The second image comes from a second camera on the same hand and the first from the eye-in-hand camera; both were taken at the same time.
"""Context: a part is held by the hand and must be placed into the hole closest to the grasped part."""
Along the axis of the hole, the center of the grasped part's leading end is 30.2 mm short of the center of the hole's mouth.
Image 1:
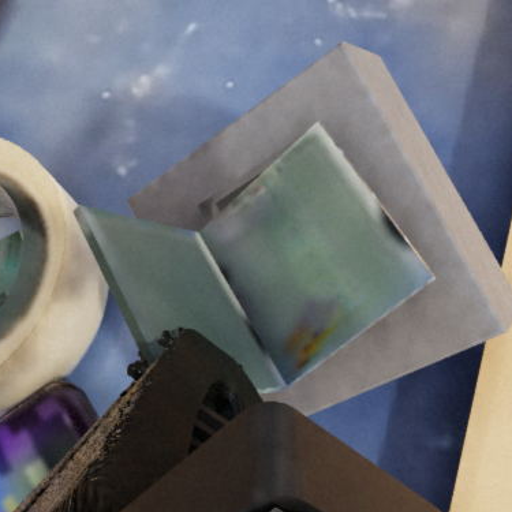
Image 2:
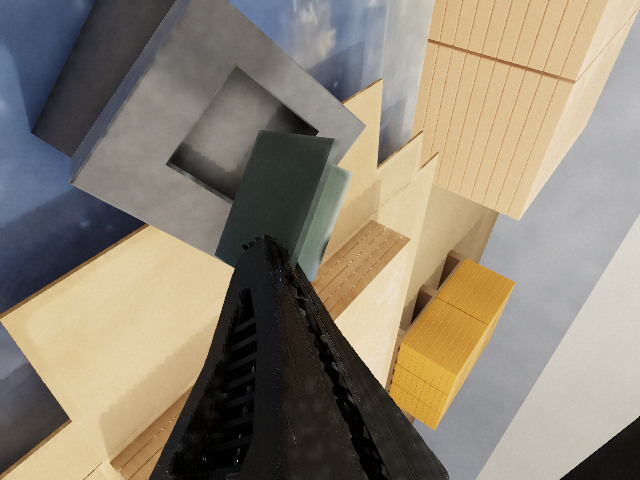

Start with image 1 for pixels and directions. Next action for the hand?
Swing the part's back end 14° toward the bottom of the picture, pivoting on its leading end. Roll it 11° clockwise, as seen from its back end. Move the part 5.2 mm toward the top of the picture and 16.4 mm away from the viewer. Then slide it straight in.
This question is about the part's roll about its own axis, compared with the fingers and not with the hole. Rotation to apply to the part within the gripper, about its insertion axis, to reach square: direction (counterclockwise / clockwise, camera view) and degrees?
counterclockwise, 2°
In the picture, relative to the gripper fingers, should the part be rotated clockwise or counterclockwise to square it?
It should be rotated counterclockwise.
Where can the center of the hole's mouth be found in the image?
(290, 238)
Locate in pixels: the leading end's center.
(303, 256)
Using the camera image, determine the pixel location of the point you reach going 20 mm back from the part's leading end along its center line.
(258, 245)
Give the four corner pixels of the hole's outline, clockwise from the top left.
(197, 205), (314, 126), (397, 277), (267, 342)
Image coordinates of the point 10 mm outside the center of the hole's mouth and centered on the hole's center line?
(274, 242)
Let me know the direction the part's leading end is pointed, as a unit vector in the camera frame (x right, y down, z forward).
[0.56, 0.12, 0.82]
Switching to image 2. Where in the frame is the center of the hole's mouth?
(246, 147)
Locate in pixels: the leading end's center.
(287, 210)
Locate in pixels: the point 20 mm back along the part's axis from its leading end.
(317, 222)
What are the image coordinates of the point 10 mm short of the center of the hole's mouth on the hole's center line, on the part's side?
(253, 154)
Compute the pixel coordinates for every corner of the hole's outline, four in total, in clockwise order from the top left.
(235, 62), (319, 131), (255, 218), (165, 164)
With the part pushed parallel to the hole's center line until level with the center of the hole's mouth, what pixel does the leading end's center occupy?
(261, 183)
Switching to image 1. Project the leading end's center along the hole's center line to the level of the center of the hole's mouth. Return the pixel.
(348, 241)
